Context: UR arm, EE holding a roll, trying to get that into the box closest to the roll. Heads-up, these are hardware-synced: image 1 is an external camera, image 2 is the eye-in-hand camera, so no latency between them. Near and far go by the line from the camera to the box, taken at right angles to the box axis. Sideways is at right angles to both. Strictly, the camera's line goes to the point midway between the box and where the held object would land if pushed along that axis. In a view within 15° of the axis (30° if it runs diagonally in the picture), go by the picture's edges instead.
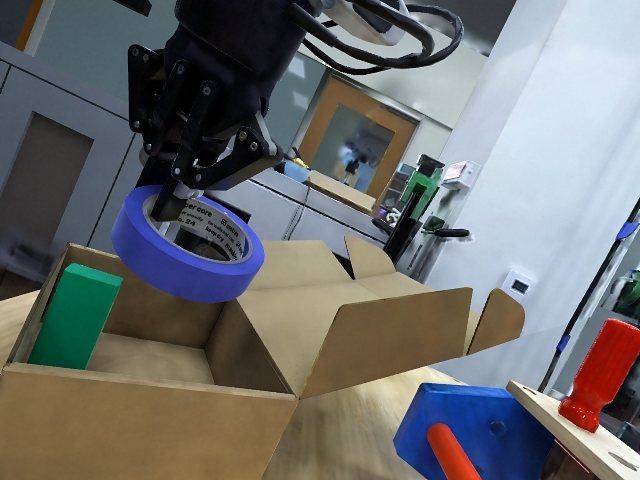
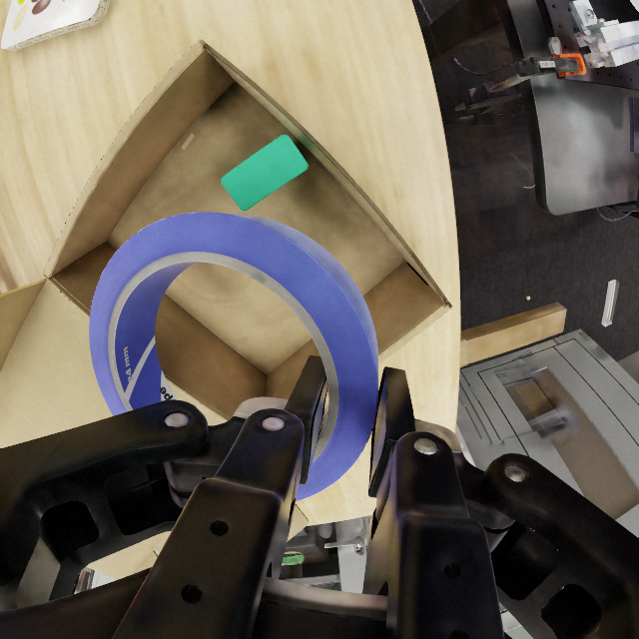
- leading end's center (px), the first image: [187, 253]
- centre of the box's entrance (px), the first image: [166, 311]
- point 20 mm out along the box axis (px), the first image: [177, 285]
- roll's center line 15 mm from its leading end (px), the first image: [195, 237]
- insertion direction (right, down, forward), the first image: [-0.42, 0.91, 0.08]
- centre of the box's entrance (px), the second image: [227, 285]
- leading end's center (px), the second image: [237, 357]
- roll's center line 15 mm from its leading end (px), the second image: [219, 374]
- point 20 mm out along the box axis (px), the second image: [218, 304]
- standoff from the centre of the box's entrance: 41 mm
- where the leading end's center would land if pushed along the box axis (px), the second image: [250, 307]
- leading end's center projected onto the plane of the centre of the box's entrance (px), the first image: [166, 302]

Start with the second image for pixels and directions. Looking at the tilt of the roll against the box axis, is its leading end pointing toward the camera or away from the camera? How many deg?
7 deg away

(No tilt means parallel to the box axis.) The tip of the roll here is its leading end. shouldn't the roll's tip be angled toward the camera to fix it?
yes

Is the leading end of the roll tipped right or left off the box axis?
right

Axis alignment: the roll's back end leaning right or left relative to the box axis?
left

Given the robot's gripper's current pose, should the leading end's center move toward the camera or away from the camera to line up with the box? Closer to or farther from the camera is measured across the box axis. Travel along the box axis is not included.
toward

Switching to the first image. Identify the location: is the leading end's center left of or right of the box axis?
left

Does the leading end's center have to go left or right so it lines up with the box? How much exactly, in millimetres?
3 mm right
